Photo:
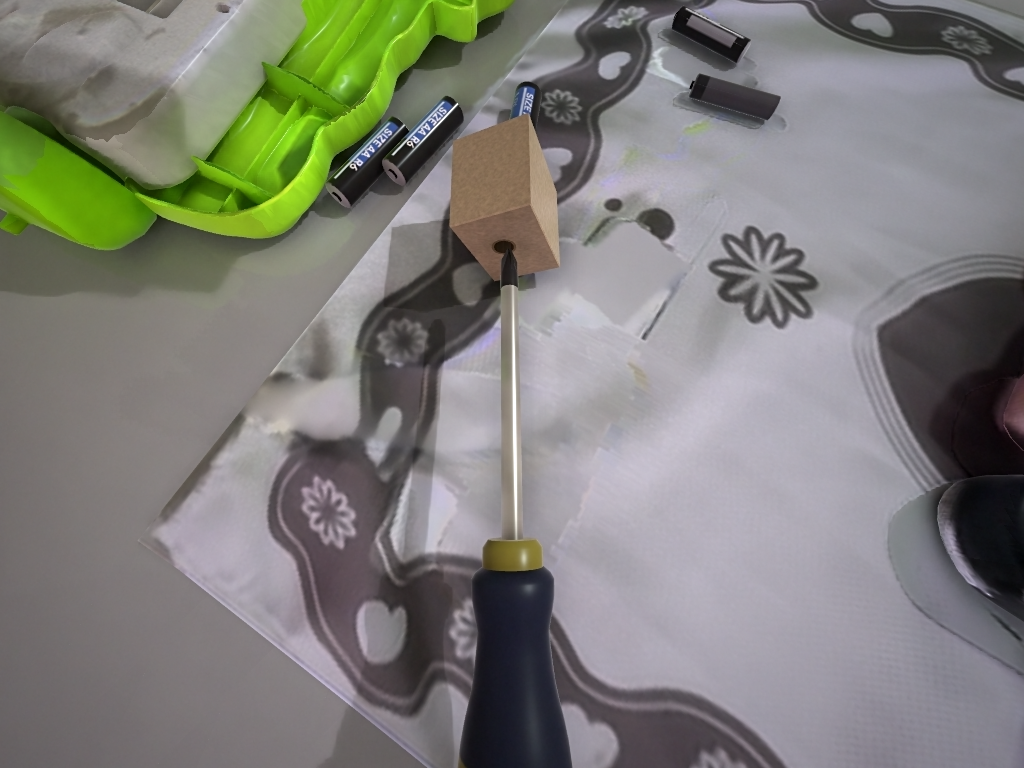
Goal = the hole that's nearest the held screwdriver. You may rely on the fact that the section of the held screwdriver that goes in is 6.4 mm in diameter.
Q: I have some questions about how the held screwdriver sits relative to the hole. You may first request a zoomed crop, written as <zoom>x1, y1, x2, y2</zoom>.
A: <zoom>420, 170, 570, 320</zoom>
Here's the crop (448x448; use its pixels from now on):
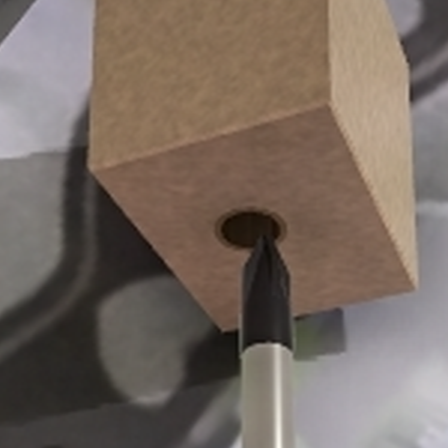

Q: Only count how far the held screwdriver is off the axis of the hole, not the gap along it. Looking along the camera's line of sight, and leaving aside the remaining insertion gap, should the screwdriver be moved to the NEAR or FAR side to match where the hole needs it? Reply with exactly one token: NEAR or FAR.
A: FAR

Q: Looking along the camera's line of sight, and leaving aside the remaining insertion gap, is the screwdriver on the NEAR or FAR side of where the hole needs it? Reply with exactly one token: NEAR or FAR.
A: NEAR

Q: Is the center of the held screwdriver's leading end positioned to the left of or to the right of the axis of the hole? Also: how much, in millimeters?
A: 2 mm right

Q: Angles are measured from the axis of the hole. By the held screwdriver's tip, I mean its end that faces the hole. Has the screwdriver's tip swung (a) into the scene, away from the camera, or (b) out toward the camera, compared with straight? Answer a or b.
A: a

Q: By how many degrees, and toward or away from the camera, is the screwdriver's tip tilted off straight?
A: 3 degrees, away from the camera.
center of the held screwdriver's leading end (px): [265, 238]
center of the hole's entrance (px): [250, 230]
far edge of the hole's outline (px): [250, 248]
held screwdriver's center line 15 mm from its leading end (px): [267, 343]
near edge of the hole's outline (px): [250, 211]
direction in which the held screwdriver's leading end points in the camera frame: [-0.01, -0.95, 0.31]
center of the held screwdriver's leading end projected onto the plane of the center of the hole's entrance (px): [265, 186]
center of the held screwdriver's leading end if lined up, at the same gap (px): [250, 279]
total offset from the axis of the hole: 9 mm
